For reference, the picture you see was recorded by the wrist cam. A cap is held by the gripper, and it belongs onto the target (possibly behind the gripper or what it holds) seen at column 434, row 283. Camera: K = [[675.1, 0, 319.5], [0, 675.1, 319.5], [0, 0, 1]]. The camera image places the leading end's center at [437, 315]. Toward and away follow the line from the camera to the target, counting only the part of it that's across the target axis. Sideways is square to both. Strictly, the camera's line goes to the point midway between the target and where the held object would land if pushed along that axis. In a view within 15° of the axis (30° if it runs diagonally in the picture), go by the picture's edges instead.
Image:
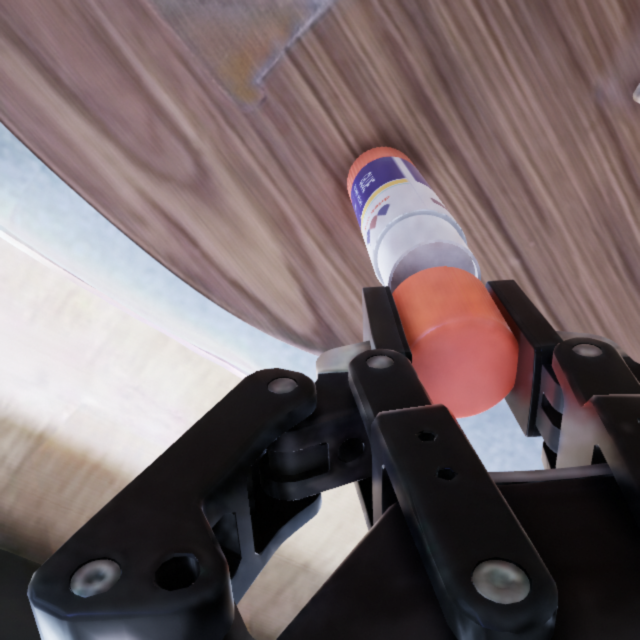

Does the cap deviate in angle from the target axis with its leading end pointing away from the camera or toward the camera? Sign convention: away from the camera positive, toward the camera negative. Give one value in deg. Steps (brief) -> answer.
If it were straight, the cap would be seen about 29° from end-on
It's seen about 31° from end-on
Its back end leans 31 - 29 = 2° away from the camera, so its leading end points toward the camera
Final answer: -2

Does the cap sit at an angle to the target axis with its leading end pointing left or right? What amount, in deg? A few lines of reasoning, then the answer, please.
Leading end at [437, 315]
20 mm back along its center line: [456, 358]
If it were straight, that would be at [456, 355]
The difference has a component of 1.7 px left
At about 4.55 px/mm, that's 1.7 / 4.55 = 0.4 mm
Its back end leans asin(0.4 / 20) = 1° that way, so its leading end points right
Final answer: Right, 1°

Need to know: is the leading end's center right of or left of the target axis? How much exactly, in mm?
Left, 2.8 mm

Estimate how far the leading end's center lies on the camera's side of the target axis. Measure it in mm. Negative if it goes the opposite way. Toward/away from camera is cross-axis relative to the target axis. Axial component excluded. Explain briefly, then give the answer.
Leading end at [437, 315], target at [434, 283]
Gap along the axis ≈ 6.2 mm
Pushed straight on, it lands at [432, 304]
Its miss has a component of 18.0 px away from the camera
Scale that way ≈ 3.48 px/mm
Offset = 18.0 / 3.48 = 5.2 mm
Final answer: -5.2

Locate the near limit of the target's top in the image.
[415, 244]

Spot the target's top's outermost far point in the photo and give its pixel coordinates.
[452, 320]

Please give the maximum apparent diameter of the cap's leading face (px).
109 px

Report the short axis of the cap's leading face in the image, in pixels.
92 px

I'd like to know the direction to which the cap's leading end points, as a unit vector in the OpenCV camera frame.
[-0.06, -0.48, 0.87]
